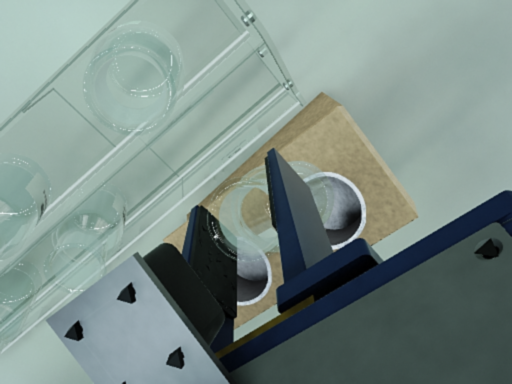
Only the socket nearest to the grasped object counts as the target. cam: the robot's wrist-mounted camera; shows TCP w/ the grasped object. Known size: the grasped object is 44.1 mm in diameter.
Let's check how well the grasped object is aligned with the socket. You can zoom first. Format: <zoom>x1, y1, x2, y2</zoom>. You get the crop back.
<zoom>220, 100, 410, 290</zoom>
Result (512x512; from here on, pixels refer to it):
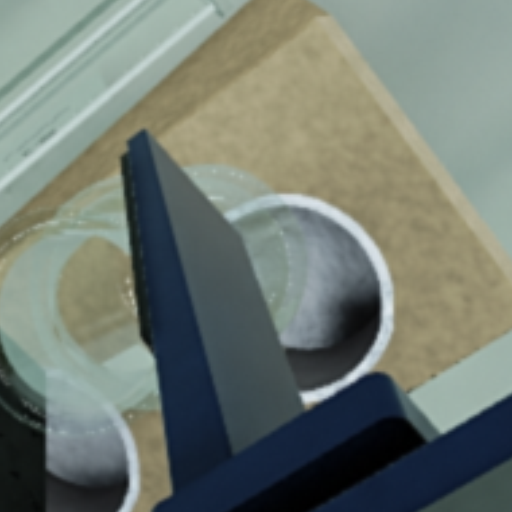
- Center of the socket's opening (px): (284, 300)
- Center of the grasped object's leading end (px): (212, 262)
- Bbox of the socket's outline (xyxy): [191, 205, 381, 392]
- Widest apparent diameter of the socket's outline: 195 px
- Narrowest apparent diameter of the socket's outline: 184 px
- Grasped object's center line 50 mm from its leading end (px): (145, 289)
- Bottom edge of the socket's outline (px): (281, 392)
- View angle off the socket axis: 16°
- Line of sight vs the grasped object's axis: 15°
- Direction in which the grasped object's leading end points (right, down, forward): [0.34, -0.09, 0.94]
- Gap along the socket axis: 15.3 mm
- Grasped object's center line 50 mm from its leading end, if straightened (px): (161, 319)
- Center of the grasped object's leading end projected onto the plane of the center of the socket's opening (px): (224, 249)
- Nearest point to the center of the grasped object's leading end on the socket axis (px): (275, 317)
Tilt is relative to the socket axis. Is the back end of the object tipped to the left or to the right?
left
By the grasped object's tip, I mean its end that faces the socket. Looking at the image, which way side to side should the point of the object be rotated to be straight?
Left
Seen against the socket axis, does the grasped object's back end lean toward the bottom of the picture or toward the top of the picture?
Up
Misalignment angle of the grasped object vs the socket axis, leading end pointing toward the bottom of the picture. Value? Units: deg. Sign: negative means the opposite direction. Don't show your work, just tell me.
6
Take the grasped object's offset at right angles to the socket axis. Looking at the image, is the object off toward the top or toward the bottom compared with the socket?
It's off toward the top of the image.
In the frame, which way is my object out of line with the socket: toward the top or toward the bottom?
top
